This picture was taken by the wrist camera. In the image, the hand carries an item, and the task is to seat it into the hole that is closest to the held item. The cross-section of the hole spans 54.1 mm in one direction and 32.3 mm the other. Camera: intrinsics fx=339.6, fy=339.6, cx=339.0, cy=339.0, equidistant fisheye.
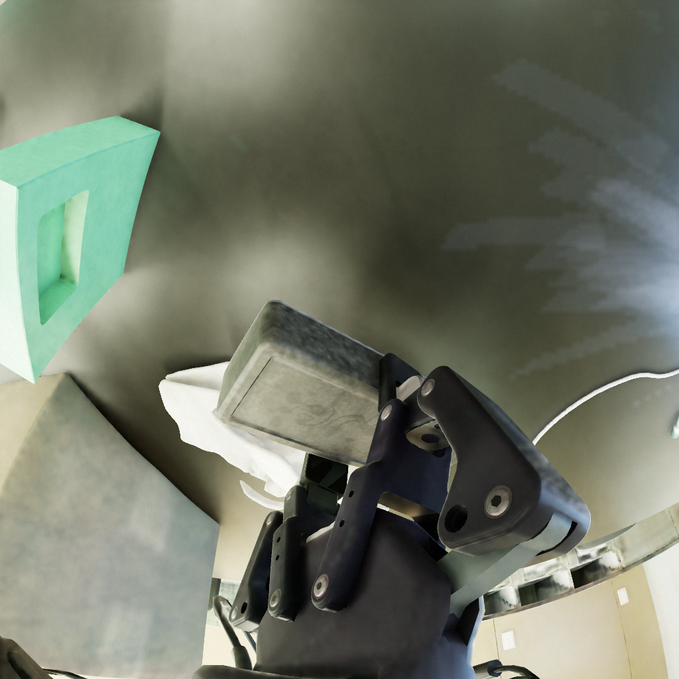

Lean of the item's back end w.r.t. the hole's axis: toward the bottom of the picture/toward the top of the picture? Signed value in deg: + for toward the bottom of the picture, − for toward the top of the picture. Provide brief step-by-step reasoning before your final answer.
Leading end at (238, 357)
50 mm back along its center line: (339, 401)
If it were straight, that would be at (344, 400)
The difference has a component of 2.6 px toward the bottom of the picture
At about 2.21 px/mm, that's 2.6 / 2.21 = 1.2 mm
Its back end leans asin(1.2 / 50) = 1° that way, so its leading end points toward the top of the picture
Answer: 1
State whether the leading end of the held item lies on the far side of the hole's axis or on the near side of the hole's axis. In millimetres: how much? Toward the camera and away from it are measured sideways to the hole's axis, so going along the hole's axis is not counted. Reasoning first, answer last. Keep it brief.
Leading end at (238, 357), hole at (60, 259)
Gap along the axis ≈ 88.3 mm
Pushed straight in, it lands at (56, 272)
Its miss has a component of 2.0 px to the far side
Scale that way ≈ 1.06 px/mm
Offset = 2.0 / 1.06 = 1.9 mm
Answer: Far side, 1.9 mm
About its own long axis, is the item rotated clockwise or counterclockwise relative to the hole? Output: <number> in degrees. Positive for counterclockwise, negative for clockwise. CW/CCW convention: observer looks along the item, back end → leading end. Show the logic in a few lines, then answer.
Across its leading end, its midline runs from (217, 392) to (264, 314)
Matched to the hole, that would run from (218, 389) to (264, 318)
So it's rolled about 6° clockwise
Answer: -6
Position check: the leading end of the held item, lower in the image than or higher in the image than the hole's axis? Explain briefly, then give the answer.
Leading end at (238, 357), hole at (60, 259)
Gap along the axis ≈ 88.3 mm
Pushed straight in, it lands at (56, 272)
Its miss has a component of 13.8 px toward the bottom of the picture
Scale that way ≈ 2.42 px/mm
Offset = 13.8 / 2.42 = 5.7 mm
Answer: Lower
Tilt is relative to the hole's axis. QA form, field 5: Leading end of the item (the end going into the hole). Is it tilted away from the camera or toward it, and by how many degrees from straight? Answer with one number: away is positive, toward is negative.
-5°
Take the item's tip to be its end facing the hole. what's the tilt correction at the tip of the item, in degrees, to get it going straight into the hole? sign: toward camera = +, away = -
-5°
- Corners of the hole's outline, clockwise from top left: (37, 217), (90, 187), (78, 287), (40, 328)
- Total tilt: 5°
